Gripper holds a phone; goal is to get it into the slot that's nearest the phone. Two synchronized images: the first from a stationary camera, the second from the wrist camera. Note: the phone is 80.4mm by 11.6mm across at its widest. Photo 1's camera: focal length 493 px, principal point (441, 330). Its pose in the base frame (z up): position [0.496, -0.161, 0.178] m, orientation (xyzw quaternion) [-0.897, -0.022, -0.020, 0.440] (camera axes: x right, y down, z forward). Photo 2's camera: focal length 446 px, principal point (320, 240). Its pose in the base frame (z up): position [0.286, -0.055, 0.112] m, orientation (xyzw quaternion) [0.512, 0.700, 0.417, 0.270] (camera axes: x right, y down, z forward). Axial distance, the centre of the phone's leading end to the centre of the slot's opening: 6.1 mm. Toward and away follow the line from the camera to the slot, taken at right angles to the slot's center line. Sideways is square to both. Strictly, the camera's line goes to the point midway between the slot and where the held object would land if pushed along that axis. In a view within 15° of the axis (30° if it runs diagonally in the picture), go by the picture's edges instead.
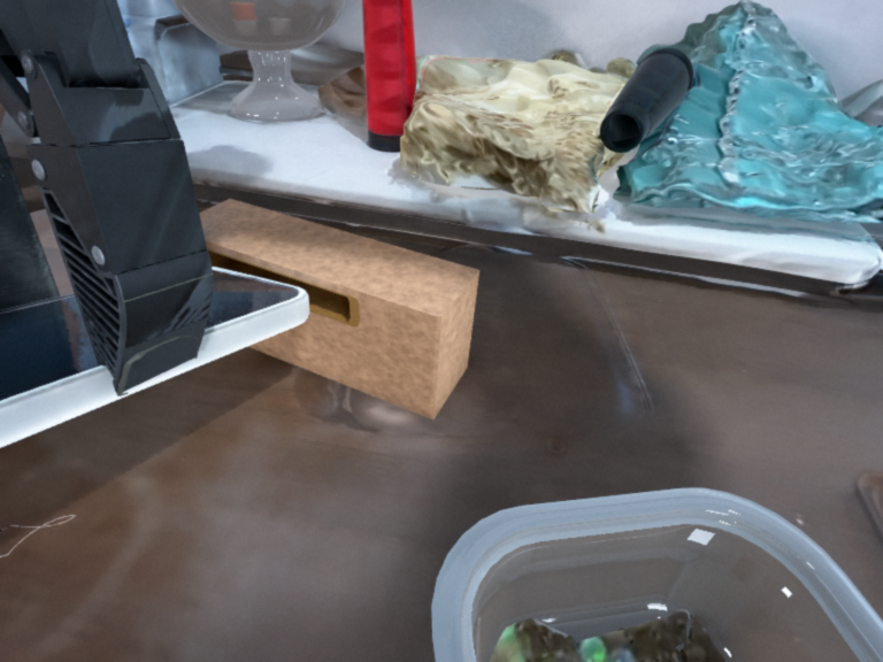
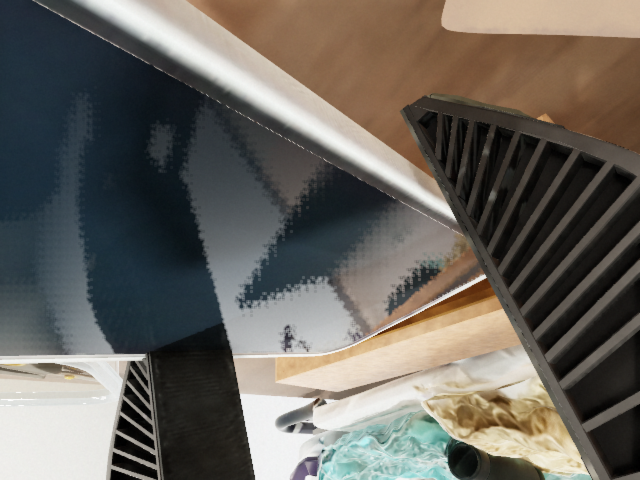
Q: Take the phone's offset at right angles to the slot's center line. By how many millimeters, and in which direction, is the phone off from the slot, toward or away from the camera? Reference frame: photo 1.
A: 1.5 mm away from the camera
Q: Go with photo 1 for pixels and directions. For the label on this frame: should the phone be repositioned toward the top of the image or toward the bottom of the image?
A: Bottom
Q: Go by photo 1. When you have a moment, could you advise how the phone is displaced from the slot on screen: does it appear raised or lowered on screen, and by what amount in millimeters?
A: Raised, 3.0 mm
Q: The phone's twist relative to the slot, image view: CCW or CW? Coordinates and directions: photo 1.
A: CCW
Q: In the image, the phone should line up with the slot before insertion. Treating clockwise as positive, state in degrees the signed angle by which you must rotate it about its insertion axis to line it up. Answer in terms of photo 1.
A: +9°
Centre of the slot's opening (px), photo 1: (274, 285)
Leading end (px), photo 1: (259, 287)
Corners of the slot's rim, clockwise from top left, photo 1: (202, 248), (349, 297), (350, 324), (209, 274)
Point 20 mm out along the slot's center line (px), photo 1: (243, 306)
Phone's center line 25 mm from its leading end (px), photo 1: (210, 302)
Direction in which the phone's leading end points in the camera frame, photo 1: [0.52, -0.32, 0.79]
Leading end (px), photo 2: (412, 299)
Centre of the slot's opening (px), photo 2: (415, 302)
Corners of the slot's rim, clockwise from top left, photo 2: (336, 316), (516, 242), (528, 283), (338, 349)
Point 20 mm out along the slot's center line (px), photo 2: (380, 289)
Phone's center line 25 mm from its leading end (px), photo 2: (377, 293)
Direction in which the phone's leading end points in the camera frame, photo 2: [0.60, 0.19, 0.78]
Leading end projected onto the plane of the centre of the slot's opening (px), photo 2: (422, 303)
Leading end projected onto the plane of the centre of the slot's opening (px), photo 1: (268, 281)
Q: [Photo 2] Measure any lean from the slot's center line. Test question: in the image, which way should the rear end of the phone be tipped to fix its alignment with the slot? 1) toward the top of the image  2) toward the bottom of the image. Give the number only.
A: 1
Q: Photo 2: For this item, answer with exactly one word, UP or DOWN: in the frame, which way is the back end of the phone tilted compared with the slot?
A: DOWN
